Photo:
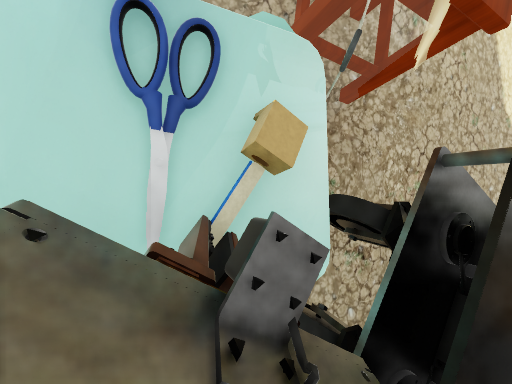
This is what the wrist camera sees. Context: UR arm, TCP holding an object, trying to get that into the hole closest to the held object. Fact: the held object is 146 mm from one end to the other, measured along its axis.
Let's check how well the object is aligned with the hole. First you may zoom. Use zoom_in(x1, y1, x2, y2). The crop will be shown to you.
zoom_in(190, 120, 290, 220)
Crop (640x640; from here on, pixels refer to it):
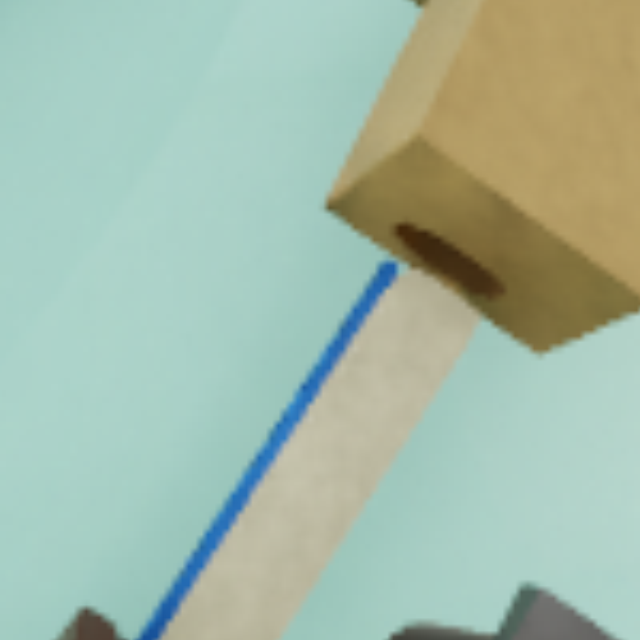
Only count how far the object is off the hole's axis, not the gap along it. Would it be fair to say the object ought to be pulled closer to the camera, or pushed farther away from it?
pulled
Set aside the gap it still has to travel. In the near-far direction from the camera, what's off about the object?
It's too far from the camera.
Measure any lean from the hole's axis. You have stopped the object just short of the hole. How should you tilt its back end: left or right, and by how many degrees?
Right, 8°
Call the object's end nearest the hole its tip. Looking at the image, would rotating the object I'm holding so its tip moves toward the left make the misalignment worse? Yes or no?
No
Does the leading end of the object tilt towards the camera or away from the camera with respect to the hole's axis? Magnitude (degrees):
16° towards
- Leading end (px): (437, 284)
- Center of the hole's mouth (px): (449, 261)
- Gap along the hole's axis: 1.3 mm
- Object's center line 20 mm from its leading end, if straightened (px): (367, 435)
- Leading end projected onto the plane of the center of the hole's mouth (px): (441, 275)
